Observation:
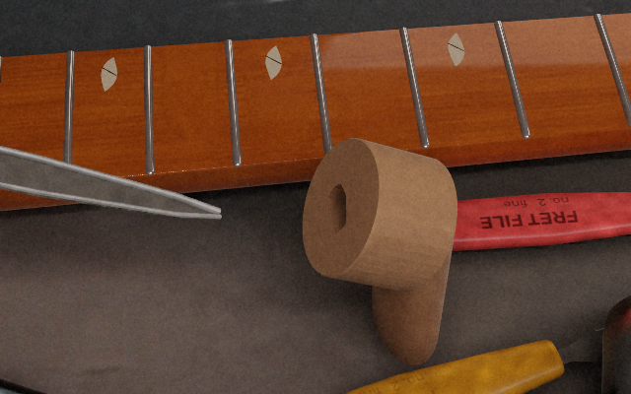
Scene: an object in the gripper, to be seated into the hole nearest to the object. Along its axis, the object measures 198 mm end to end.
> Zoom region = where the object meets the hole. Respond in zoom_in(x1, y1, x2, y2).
zoom_in(40, 14, 420, 394)
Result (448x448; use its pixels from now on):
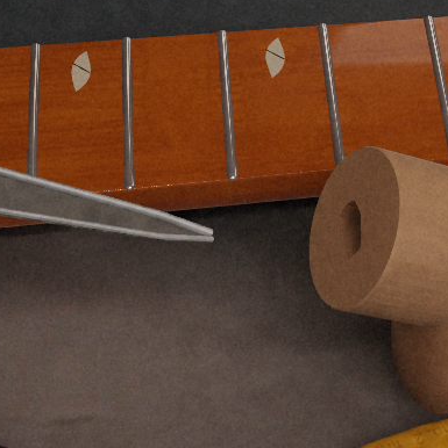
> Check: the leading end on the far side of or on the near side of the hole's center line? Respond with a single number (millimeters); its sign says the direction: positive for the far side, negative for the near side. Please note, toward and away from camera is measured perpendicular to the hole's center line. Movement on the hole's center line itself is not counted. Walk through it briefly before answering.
Leading end at [212, 235], hole at [352, 227]
Gap along the axis ≈ 32.1 mm
Pushed straight in, it lands at [354, 266]
Its miss has a component of 10.2 px to the near side
Scale that way ≈ 2.56 px/mm
Offset = 10.2 / 2.56 = 4.0 mm
=> -4.0
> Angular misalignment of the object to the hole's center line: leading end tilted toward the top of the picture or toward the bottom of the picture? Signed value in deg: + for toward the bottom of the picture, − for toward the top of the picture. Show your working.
Leading end at [212, 235]
30 mm back along its center line: [67, 203]
If it were straight, that would be at [62, 204]
The difference has a component of 1.4 px toward the top of the picture
At about 5.62 px/mm, that's 1.4 / 5.62 = 0.2 mm
Its tail end leans asin(0.2 / 30) = 0° that way
=> 0
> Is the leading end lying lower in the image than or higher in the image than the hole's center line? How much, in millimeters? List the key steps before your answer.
Leading end at [212, 235], hole at [352, 227]
Gap along the axis ≈ 32.1 mm
Pushed straight in, it lands at [354, 266]
Its miss has a component of 37.4 px toward the bottom of the picture
Scale that way ≈ 4.94 px/mm
Offset = 37.4 / 4.94 = 7.6 mm
=> Lower, 7.6 mm
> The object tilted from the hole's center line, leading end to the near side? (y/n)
No
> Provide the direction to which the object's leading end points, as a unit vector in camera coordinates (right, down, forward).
[0.81, 0.20, 0.56]
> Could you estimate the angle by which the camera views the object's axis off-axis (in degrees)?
61°
